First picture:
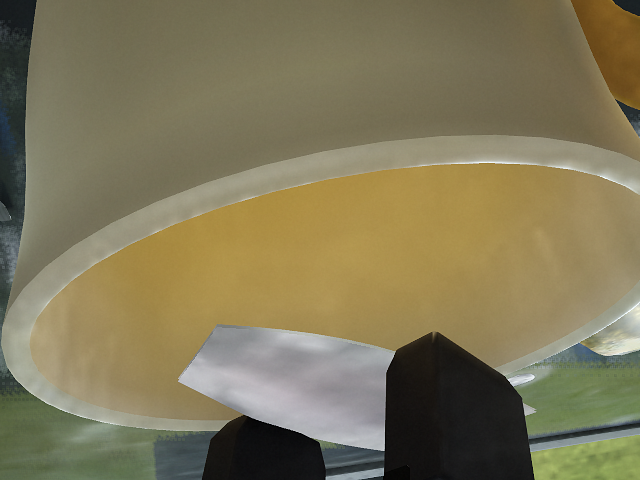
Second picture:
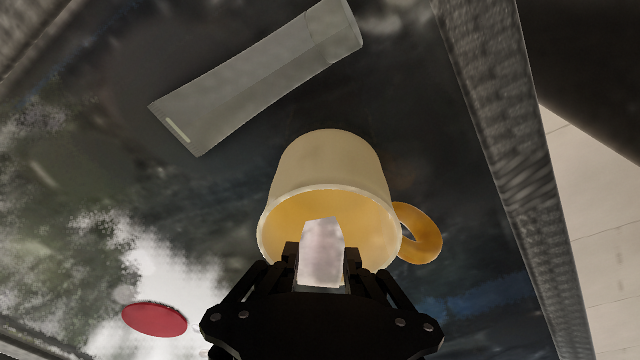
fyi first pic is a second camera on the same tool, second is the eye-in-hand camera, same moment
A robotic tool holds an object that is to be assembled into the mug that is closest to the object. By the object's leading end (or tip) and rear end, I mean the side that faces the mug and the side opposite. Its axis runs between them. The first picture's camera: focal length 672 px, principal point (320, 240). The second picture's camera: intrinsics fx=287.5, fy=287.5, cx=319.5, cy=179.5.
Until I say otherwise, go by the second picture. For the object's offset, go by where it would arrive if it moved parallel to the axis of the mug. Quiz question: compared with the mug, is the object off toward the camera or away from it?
Toward it
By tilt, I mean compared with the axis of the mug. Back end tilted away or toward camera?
toward
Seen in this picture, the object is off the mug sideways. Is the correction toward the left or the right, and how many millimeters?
Toward the right, 3.8 mm
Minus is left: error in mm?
-3.8 mm
